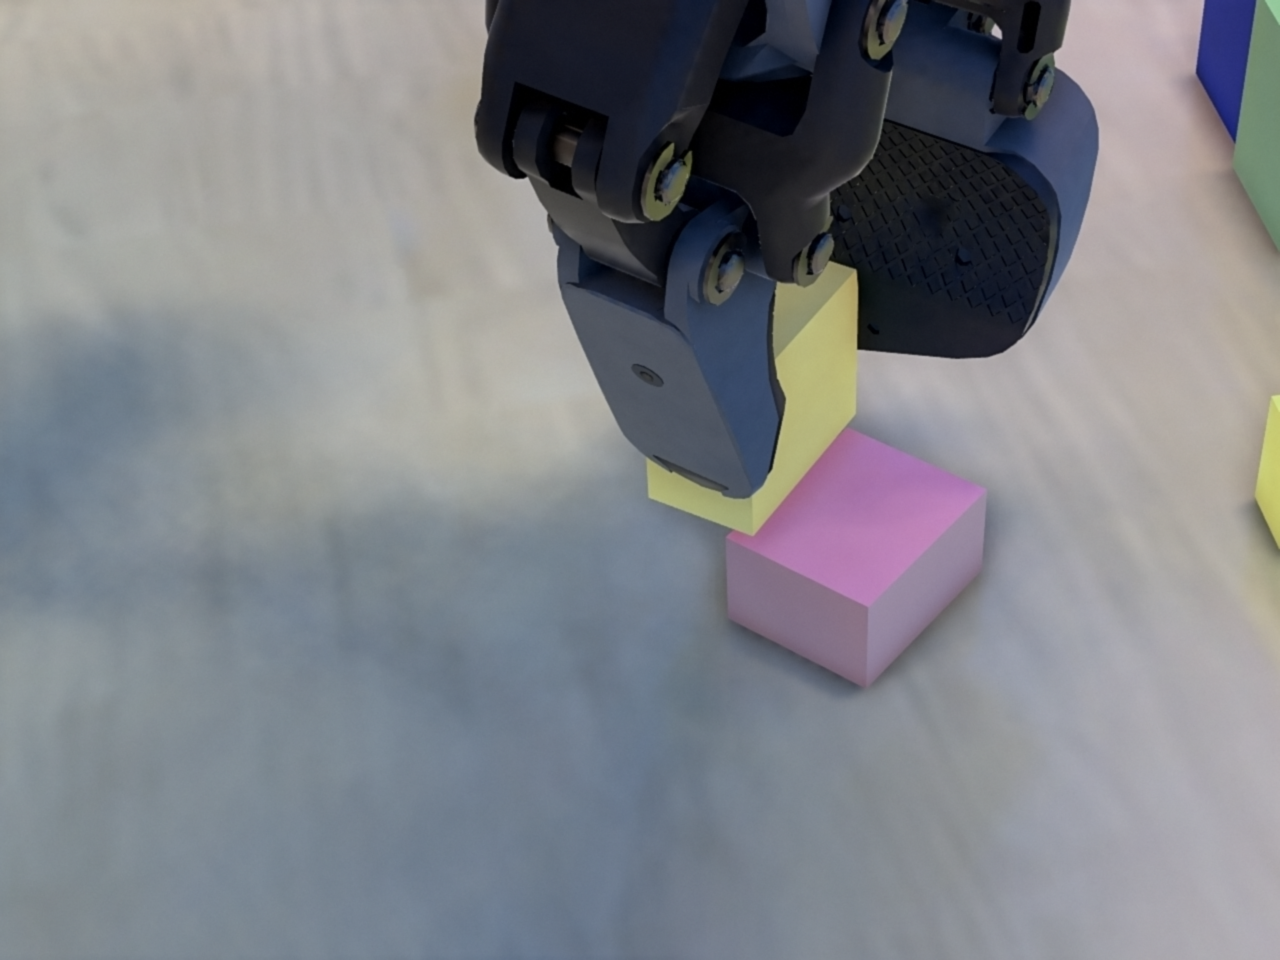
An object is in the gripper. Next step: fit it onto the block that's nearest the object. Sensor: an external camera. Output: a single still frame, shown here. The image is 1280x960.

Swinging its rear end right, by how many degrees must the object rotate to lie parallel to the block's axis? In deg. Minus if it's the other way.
0
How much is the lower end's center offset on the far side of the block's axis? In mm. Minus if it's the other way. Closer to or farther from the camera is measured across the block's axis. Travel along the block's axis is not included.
10.6
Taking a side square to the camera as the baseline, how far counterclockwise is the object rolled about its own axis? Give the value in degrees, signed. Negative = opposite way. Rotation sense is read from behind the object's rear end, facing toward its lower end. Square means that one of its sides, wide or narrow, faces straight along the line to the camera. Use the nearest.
-30
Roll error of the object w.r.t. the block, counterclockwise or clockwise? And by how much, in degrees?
Counterclockwise, 7 deg
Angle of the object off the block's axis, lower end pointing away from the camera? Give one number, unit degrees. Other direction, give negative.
0
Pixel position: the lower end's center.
[754, 454]
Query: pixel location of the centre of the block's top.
[857, 513]
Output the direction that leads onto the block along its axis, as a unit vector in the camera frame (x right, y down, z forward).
[0.05, 0.76, 0.65]
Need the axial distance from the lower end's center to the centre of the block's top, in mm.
1.7 mm
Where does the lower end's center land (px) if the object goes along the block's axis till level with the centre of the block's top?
[754, 464]
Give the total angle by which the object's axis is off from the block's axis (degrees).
0 deg
